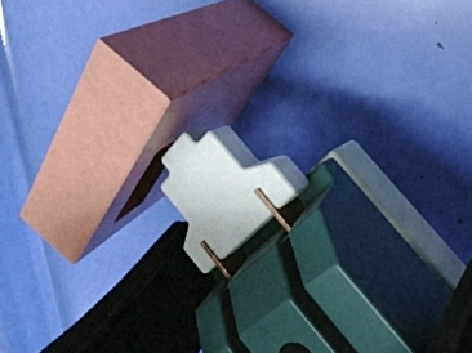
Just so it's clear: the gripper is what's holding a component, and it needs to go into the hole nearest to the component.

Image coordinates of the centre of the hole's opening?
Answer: (148, 179)
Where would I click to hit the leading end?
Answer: (181, 142)
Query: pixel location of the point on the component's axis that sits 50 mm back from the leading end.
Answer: (327, 318)
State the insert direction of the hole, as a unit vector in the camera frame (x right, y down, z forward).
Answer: [-0.75, -0.65, 0.09]
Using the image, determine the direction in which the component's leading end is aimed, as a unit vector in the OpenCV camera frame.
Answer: [-0.63, -0.77, 0.14]
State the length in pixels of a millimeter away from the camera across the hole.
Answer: 0.9
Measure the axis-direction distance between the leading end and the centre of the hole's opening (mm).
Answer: 2.2 mm
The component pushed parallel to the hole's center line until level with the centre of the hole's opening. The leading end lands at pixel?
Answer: (174, 135)
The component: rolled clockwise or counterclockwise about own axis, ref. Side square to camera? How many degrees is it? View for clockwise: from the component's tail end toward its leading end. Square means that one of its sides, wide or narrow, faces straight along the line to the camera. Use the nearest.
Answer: Counterclockwise, 33.6°
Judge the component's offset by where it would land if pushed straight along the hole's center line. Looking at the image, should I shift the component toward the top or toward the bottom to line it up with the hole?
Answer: Shift it toward the bottom of the image.
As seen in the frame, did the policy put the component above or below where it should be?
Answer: Above
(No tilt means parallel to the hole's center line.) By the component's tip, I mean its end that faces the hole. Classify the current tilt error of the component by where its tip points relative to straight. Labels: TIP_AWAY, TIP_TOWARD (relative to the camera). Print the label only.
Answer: TIP_AWAY
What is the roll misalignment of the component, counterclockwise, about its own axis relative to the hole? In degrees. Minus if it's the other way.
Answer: -2.9
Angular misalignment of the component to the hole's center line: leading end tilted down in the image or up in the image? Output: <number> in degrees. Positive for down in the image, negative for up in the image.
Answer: -9.6
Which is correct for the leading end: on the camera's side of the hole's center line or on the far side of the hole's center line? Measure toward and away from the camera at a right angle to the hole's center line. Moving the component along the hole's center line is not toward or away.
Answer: Camera's side
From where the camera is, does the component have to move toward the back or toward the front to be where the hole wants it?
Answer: back
